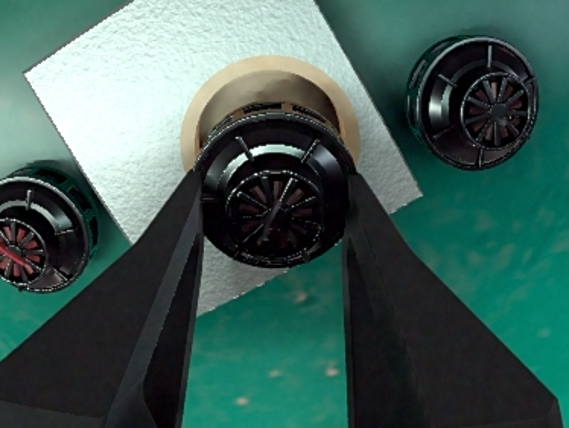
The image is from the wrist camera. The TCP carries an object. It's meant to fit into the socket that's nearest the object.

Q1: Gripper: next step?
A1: Swing the object's back end 4° up in the image, pivoting on its leading end. Move the object 0.08 cm left and 0.61 cm up in the image. Then guide it straight in.
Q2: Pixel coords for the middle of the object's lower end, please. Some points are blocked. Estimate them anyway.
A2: (273, 173)
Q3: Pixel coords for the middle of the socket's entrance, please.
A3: (270, 146)
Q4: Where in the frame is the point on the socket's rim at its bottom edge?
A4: (269, 217)
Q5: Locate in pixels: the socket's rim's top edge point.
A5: (271, 69)
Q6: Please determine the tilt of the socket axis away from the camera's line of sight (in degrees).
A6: 13°
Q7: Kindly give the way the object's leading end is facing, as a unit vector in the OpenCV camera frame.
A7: [0.05, -0.22, 0.97]
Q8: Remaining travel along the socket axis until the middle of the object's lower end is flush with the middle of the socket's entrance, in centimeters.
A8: Unclear when looking along the axis: probably 0.20 to 1.70 cm. A look from the side would help.
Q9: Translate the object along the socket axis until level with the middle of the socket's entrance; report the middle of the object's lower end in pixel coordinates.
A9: (273, 168)
